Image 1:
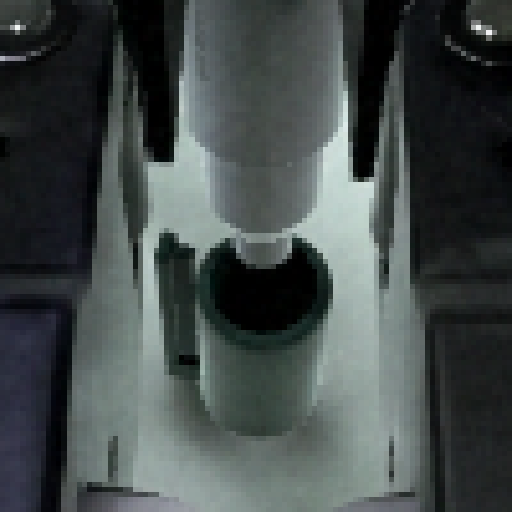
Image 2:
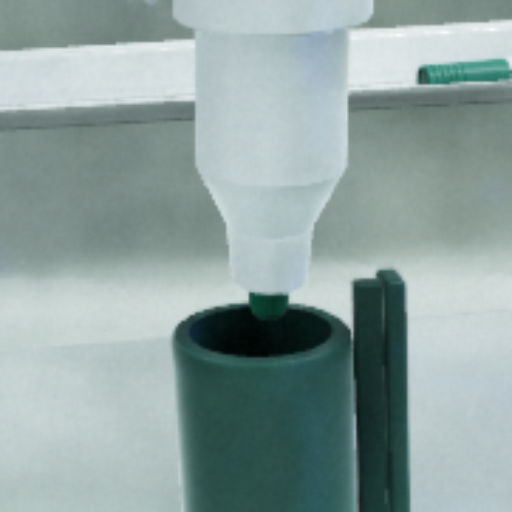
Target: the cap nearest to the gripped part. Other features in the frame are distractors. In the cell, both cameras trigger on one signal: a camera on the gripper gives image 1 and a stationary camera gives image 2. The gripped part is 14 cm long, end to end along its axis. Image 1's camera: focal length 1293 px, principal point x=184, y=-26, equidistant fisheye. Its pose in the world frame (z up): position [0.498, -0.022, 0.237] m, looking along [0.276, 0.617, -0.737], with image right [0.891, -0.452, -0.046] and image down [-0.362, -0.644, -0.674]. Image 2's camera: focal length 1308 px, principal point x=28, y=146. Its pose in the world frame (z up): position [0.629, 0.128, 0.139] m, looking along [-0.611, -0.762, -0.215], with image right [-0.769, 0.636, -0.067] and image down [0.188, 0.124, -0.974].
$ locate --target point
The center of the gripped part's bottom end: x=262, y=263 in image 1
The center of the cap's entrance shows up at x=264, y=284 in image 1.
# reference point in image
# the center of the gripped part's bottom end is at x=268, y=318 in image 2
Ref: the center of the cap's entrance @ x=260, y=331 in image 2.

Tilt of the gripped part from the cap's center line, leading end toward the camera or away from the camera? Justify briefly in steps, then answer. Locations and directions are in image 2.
Leading end at x=268, y=318
20 mm back along its center line: x=270, y=121
If it were straight, that would be at x=262, y=116
The difference has a component of 3.9 px toward the camera
At about 2.19 px/mm, that's 3.9 / 2.19 = 1.8 mm
Its upper end leans asin(1.8 / 20) = 5° that way, so its leading end points away from the camera
Final answer: Away
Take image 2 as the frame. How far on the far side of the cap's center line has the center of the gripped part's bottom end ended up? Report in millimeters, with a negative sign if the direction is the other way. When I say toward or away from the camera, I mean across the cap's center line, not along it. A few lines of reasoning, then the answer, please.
Image 2: leading end at x=268, y=318, cap at x=260, y=331
Image 1: leading end at x=262, y=263, cap at x=264, y=284
Let g be the gap along the axis, d the offset away from image 2's camera, and s the offset to the right in image 2
s ≈ 0.9 mm
In image 2 it looks 1.2 mm out along the axis: 0.93 g + 0.36 d = 1.2
In image 1 it looks 2.7 mm out along the axis: 0.48 g - 0.83 d + 0.29 s = 2.7
Solving: g = 2.0 mm, d = -1.8 mm
Final answer: -1.8
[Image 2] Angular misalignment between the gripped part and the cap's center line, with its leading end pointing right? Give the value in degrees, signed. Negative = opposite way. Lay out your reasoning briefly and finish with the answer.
Leading end at x=268, y=318
20 mm back along its center line: x=270, y=121
If it were straight, that would be at x=262, y=116
The difference has a component of 7.3 px right
At about 10.99 px/mm, that's 7.3 / 10.99 = 0.7 mm
Its upper end leans asin(0.7 / 20) = 2° that way, so its leading end points left
Final answer: -2
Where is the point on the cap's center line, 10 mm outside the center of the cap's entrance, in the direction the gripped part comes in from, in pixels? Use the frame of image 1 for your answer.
x=264, y=245
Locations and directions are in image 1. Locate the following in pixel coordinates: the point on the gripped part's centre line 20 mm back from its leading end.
x=263, y=164
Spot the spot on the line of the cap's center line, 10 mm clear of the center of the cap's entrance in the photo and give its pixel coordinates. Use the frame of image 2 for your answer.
x=257, y=234
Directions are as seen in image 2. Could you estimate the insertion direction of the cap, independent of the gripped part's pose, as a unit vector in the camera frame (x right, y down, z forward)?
[0.07, 0.97, 0.22]
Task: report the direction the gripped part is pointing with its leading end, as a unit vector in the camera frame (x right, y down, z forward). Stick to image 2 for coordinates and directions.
[0.05, 0.95, 0.30]
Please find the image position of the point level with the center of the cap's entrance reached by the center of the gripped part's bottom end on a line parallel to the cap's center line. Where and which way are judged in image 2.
x=269, y=338
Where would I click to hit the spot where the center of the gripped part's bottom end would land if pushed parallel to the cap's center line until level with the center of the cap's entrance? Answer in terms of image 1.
x=262, y=271
